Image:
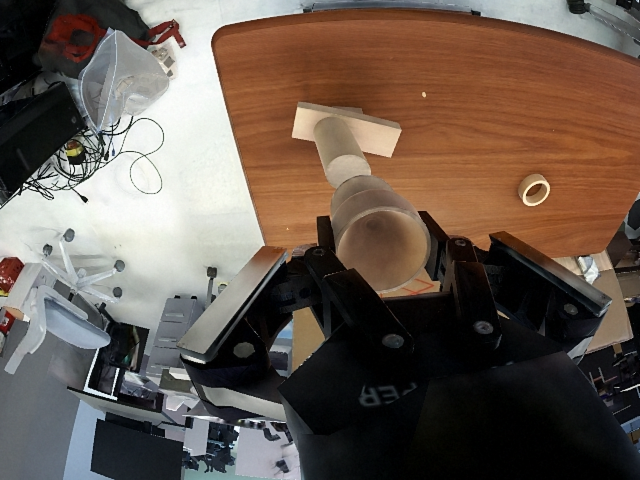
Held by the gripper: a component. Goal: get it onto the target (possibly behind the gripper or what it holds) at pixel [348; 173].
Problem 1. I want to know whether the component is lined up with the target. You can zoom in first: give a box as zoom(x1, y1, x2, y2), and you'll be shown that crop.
zoom(230, 130, 430, 330)
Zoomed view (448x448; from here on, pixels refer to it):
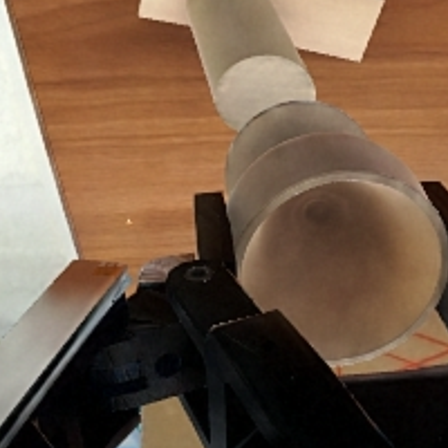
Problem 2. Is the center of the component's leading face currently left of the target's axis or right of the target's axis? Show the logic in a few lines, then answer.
Leading end at (299, 170), target at (265, 98)
Gap along the axis ≈ 34.1 mm
Pushed straight on, it lands at (289, 99)
Its miss has a component of 24.1 px right
Scale that way ≈ 3.23 px/mm
Offset = 24.1 / 3.23 = 7.5 mm
Answer: Right
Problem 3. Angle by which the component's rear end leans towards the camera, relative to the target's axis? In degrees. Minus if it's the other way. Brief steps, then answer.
Leading end at (299, 170)
50 mm back along its center line: (336, 258)
If it were straight, that would be at (317, 315)
The difference has a component of 45.1 px closer to the camera
At about 2.92 px/mm, that's 45.1 / 2.92 = 15.4 mm
Its rear end leans asin(15.4 / 50) = 18° that way, so its leading end points farther from the camera
Answer: 18
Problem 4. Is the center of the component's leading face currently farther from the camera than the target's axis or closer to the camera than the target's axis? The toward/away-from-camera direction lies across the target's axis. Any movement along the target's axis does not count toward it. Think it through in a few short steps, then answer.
Leading end at (299, 170), target at (265, 98)
Gap along the axis ≈ 34.1 mm
Pushed straight on, it lands at (289, 99)
Its miss has a component of 3.5 px farther from the camera
Scale that way ≈ 2.64 px/mm
Offset = 3.5 / 2.64 = 1.3 mm
Answer: Farther
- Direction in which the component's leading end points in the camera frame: [-0.03, -0.47, 0.88]
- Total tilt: 19°
